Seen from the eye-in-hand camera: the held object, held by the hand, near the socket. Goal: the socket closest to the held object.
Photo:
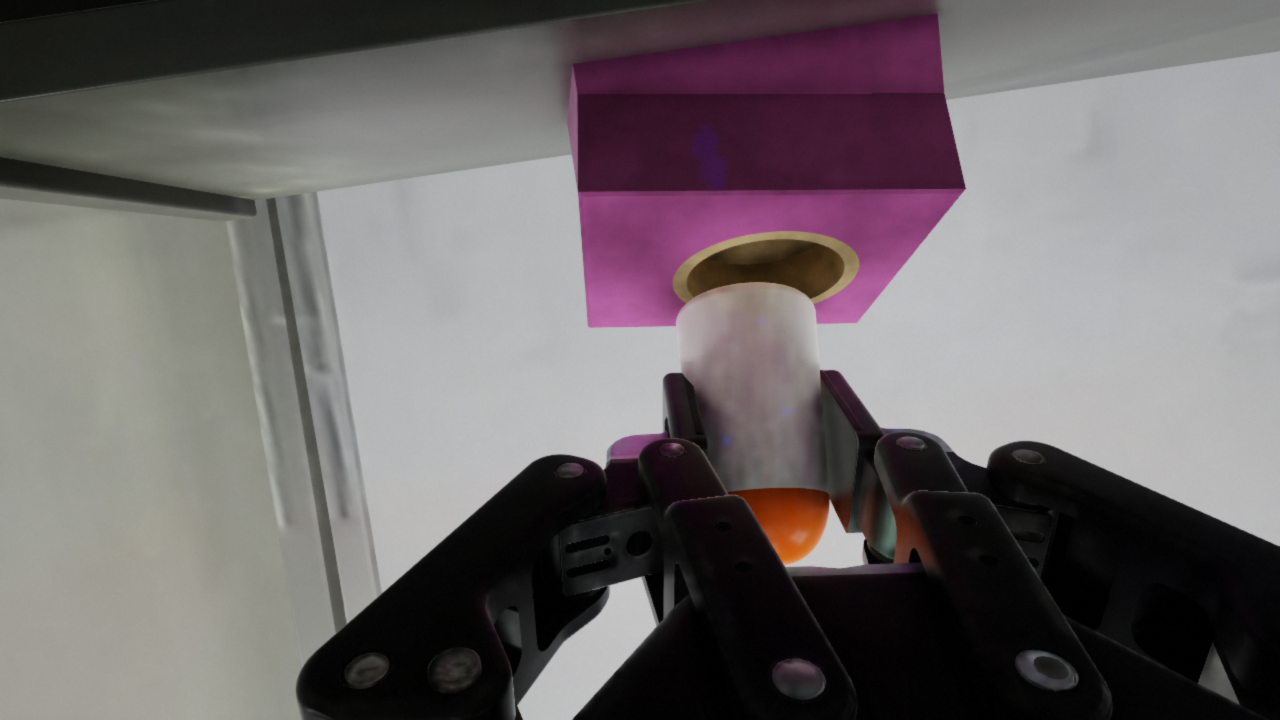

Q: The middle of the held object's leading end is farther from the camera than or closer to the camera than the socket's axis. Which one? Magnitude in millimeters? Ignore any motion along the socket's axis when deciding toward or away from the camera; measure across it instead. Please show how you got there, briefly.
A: Leading end at x=743, y=309, socket at x=764, y=278
Gap along the axis ≈ 3.8 mm
Pushed straight in, it lands at x=742, y=295
Its miss has a component of 13.8 px farther from the camera
Scale that way ≈ 1.8 px/mm
Offset = 13.8 / 1.8 = 7.7 mm
Final answer: 7.7 mm farther
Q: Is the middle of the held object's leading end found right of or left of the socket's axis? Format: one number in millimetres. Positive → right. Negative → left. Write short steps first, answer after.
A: Leading end at x=743, y=309, socket at x=764, y=278
Gap along the axis ≈ 3.8 mm
Pushed straight in, it lands at x=742, y=295
Its miss has a component of 23.2 px left
Scale that way ≈ 4.22 px/mm
Offset = 23.2 / 4.22 = 5.5 mm
Final answer: -5.5
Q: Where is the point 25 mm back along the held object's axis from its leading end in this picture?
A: x=753, y=407
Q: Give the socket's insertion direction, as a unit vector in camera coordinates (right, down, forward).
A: [-0.03, -0.94, 0.35]
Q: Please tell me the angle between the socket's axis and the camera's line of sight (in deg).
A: 64
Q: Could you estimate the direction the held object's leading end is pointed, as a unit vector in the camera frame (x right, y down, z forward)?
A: [-0.03, -0.93, 0.36]
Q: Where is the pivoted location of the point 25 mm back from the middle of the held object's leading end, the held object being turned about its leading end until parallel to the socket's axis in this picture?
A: x=753, y=407
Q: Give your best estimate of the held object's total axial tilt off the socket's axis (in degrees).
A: 1
